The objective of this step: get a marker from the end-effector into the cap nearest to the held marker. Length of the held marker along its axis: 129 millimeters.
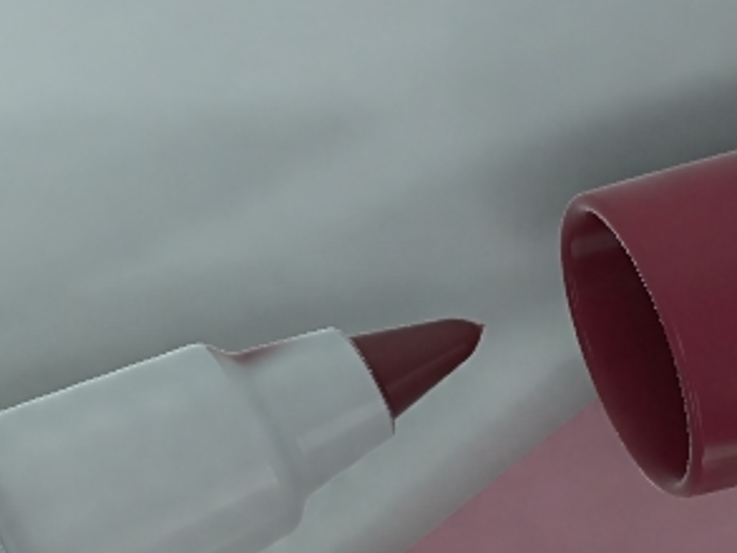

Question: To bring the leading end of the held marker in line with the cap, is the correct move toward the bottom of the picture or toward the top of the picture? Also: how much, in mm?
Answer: Down, 3 mm
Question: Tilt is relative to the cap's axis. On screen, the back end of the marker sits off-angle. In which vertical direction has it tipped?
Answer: Down
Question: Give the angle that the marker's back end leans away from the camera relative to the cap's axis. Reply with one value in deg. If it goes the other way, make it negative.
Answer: -2
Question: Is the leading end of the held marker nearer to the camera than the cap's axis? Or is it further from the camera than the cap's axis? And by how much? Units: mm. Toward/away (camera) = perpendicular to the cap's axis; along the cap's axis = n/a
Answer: Nearer, 3 mm
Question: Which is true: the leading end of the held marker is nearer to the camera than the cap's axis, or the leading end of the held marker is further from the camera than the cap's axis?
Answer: Nearer
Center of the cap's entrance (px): (621, 346)
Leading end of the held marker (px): (484, 324)
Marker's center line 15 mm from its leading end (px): (192, 461)
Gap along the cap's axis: 6 mm
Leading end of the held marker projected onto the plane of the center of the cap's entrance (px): (621, 287)
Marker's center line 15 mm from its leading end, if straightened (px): (171, 411)
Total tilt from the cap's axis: 11°
